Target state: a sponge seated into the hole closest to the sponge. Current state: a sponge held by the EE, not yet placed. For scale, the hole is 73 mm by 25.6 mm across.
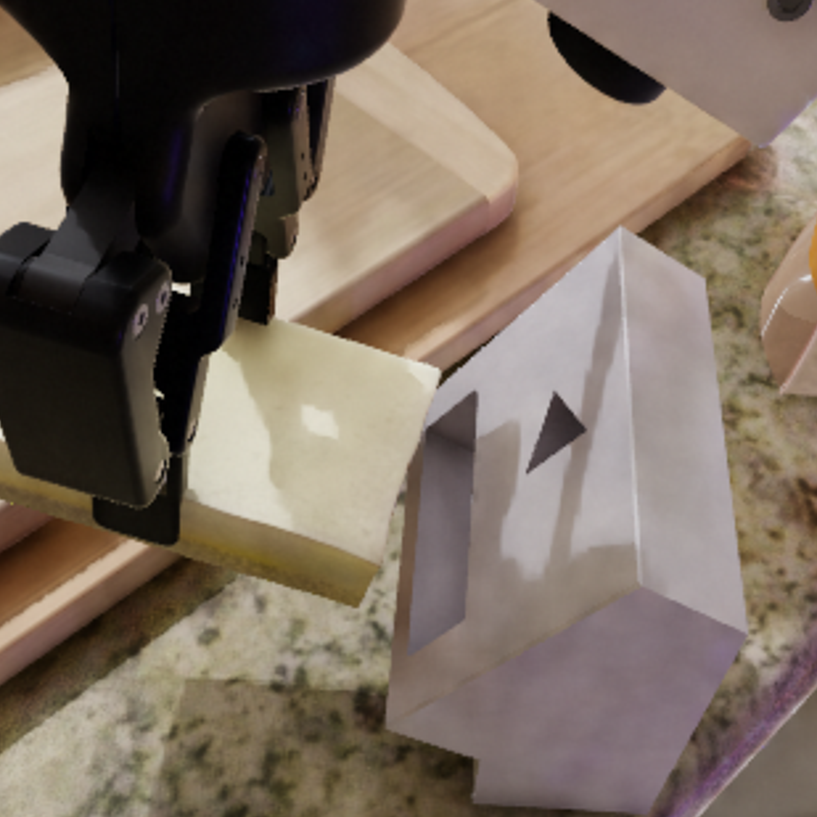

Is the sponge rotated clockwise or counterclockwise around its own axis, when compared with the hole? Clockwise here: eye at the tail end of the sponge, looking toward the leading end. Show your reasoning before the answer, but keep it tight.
Across its leading end, its midline runs from (374, 588) to (434, 395)
Matched to the hole, that would run from (372, 592) to (435, 391)
So it's rolled about 3° counterclockwise
Answer: Counterclockwise
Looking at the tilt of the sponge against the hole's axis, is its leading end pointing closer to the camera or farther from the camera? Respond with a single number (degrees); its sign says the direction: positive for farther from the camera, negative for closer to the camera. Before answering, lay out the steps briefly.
If it were straight, the sponge would be seen about 65° from end-on
It's seen about 90° from end-on
Its tail end leans 90 - 65 = 25° farther from the camera, so its leading end points closer to the camera
Answer: -25
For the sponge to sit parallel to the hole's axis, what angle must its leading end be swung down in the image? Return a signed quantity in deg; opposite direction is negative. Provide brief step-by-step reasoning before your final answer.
Leading end at (406, 484)
50 mm back along its center line: (223, 426)
If it were straight, that would be at (234, 406)
The difference has a component of 22.5 px down in the image
At about 4.0 px/mm, that's 22.5 / 4.0 = 5.6 mm
Its tail end leans asin(5.6 / 50) = 6° that way, so its leading end points up in the image
Answer: +6
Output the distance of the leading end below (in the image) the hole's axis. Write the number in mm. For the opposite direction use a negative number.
-3.2
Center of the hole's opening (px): (444, 514)
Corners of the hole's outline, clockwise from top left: (425, 429), (478, 384), (467, 620), (406, 657)
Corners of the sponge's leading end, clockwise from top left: (443, 367), (382, 561), (365, 614), (425, 422)
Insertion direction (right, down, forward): [0.82, 0.38, 0.43]
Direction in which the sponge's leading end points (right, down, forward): [0.95, 0.30, 0.02]
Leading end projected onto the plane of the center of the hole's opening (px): (441, 499)
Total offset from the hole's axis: 6.1 mm
